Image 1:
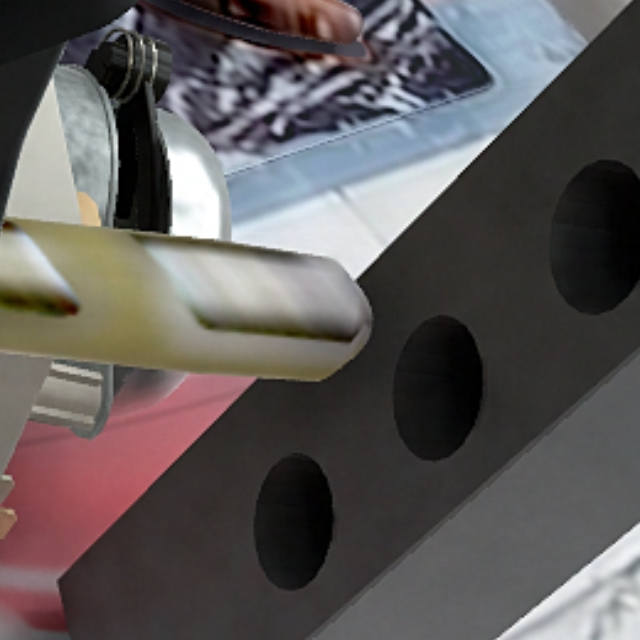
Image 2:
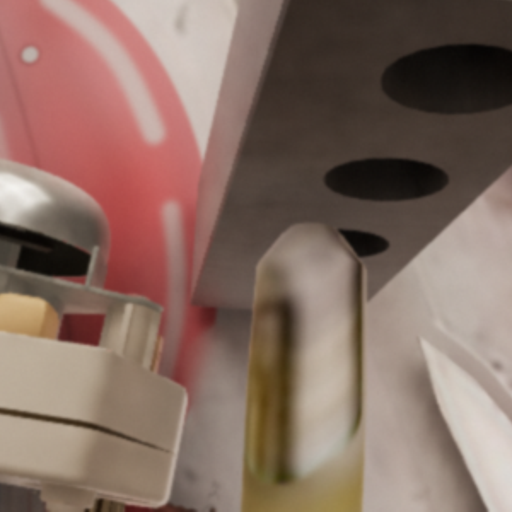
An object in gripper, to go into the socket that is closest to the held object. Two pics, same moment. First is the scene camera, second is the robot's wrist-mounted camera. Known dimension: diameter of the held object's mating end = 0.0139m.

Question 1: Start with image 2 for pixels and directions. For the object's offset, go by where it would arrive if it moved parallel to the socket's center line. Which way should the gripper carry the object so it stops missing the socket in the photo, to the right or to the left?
It should carry it to the right.
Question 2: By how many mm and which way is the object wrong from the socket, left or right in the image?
9.3 mm left
